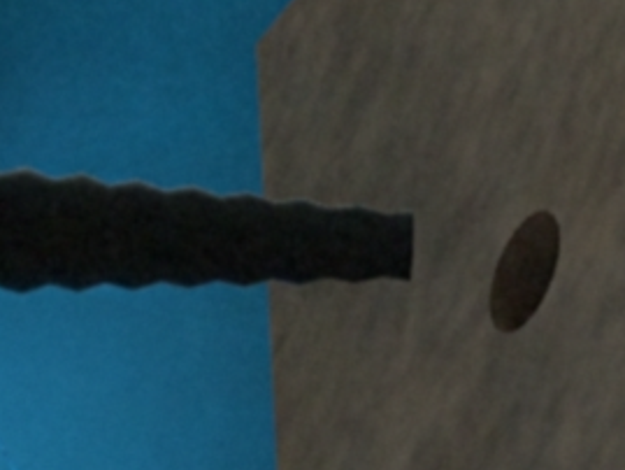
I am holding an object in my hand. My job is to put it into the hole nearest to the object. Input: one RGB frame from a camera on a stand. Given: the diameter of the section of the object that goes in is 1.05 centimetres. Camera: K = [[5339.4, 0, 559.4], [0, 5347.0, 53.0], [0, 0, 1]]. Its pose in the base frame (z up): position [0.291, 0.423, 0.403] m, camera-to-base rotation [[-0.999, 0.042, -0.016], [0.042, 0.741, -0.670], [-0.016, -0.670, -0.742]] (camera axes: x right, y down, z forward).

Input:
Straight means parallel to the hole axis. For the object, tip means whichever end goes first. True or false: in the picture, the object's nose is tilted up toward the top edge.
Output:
True
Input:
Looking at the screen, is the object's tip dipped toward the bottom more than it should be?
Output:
No
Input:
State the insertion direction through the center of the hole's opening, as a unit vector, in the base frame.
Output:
[-0.83, 0.00, -0.56]
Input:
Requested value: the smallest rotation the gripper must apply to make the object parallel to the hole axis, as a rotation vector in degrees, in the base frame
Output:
[0, -28, 1]
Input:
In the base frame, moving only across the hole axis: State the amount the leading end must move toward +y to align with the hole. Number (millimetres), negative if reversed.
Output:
+5
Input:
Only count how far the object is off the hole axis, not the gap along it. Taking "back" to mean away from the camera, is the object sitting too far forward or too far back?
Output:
too far back
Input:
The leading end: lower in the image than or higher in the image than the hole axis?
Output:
lower
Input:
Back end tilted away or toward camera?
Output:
away
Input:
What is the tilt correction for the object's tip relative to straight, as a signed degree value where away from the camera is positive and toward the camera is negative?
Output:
+21°
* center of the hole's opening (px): (524, 272)
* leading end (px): (411, 246)
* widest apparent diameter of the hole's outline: 130 px
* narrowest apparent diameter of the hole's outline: 57 px
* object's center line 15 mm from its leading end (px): (241, 239)
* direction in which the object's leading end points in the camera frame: [1.00, 0.04, 0.09]
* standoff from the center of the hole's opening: 7 mm
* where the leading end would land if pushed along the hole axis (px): (479, 272)
